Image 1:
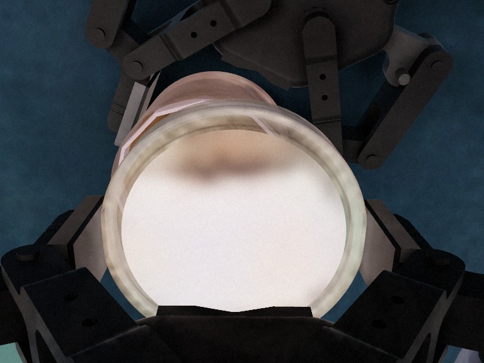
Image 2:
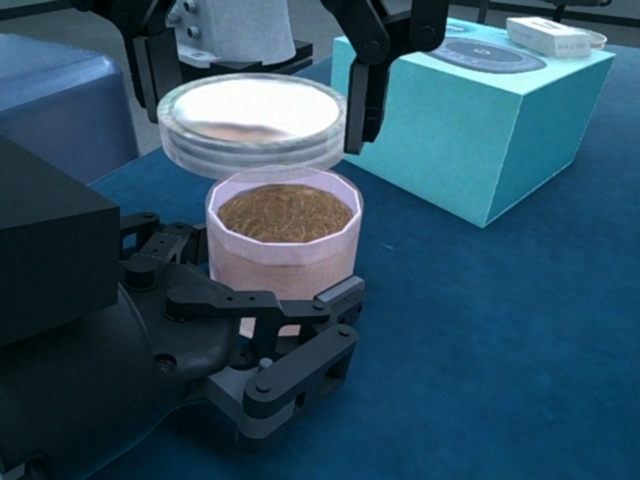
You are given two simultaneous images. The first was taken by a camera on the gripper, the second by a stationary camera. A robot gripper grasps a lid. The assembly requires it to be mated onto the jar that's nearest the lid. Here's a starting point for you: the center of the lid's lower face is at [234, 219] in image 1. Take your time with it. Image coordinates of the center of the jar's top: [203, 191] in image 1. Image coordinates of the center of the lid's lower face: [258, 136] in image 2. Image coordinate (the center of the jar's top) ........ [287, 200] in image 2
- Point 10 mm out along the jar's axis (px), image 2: [287, 182]
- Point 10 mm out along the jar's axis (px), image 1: [201, 201]
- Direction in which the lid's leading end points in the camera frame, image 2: [-0.05, 0.79, 0.61]

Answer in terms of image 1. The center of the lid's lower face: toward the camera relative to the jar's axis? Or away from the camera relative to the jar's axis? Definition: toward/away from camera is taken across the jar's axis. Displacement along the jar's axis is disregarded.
Toward

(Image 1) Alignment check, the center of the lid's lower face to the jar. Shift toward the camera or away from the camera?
Away
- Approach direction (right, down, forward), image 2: [-0.05, 0.80, 0.60]
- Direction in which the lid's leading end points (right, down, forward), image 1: [-0.02, -0.35, 0.94]
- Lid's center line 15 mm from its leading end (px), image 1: [234, 240]
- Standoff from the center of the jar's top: 34.2 mm
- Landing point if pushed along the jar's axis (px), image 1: [233, 182]
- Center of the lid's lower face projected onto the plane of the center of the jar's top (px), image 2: [260, 200]
